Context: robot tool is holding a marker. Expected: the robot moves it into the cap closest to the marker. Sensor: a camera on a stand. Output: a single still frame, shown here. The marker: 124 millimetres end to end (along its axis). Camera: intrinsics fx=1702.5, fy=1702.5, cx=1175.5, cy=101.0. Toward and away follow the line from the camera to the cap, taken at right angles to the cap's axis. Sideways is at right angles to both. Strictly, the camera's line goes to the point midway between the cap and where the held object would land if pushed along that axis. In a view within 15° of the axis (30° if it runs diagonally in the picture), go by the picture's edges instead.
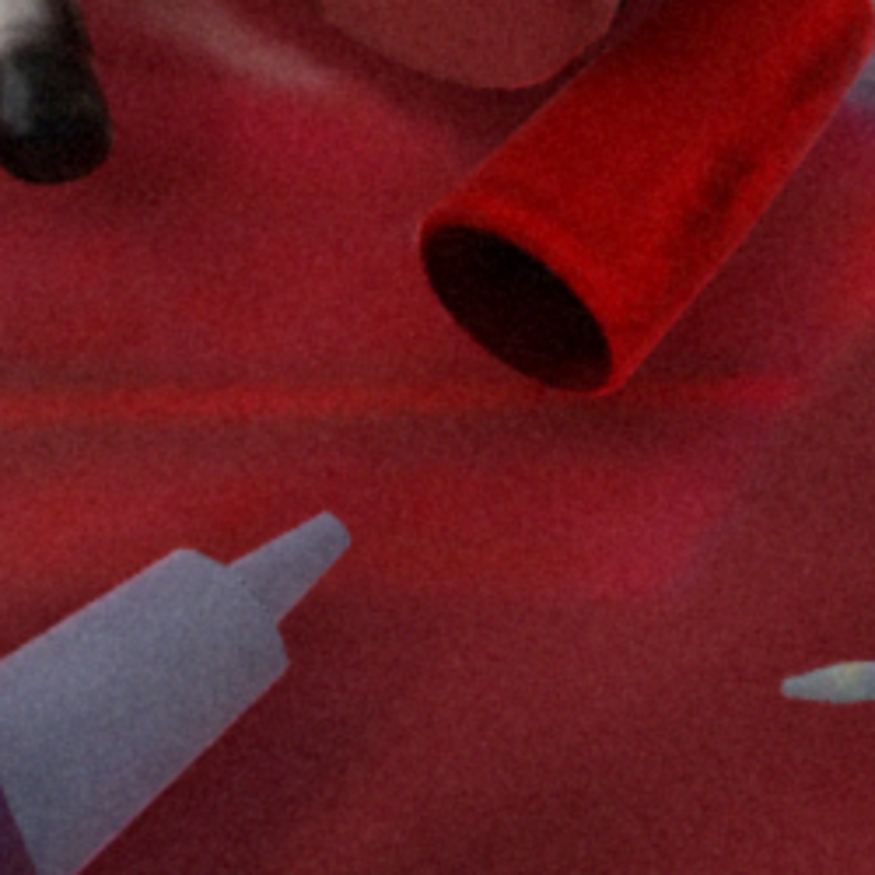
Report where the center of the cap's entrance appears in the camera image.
[516, 310]
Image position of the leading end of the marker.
[337, 528]
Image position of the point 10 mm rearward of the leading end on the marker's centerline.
[177, 651]
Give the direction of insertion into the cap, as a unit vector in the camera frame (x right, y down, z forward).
[0.39, -0.60, 0.69]
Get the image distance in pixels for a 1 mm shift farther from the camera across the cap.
7.3
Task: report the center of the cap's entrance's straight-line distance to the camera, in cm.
11.6 cm
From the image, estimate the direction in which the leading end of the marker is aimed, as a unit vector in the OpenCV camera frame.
[0.50, -0.48, 0.72]
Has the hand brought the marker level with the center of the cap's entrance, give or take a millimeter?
no
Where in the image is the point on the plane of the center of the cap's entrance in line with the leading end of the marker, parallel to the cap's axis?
[519, 337]
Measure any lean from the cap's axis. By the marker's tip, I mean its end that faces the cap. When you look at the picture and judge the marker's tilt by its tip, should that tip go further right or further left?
The tip should go further left.
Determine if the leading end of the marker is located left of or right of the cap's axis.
right
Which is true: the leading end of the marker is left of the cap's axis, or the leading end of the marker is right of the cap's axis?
right
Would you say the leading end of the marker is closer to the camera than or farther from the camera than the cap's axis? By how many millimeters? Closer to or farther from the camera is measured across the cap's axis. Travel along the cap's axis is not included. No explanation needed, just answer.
2.6 mm farther
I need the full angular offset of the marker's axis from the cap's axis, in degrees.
9
